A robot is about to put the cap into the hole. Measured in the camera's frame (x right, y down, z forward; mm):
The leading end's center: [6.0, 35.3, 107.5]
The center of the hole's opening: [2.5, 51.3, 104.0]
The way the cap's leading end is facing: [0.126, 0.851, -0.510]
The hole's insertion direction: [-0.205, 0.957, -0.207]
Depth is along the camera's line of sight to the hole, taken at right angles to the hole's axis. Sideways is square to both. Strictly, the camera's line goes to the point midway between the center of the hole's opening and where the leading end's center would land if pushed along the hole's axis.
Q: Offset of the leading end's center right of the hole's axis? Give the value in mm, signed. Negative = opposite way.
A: 0
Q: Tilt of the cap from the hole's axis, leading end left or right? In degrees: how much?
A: right, 20°
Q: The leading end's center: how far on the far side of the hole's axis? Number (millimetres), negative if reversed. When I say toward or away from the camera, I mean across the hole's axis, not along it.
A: 0
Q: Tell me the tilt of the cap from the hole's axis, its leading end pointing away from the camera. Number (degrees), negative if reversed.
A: -18
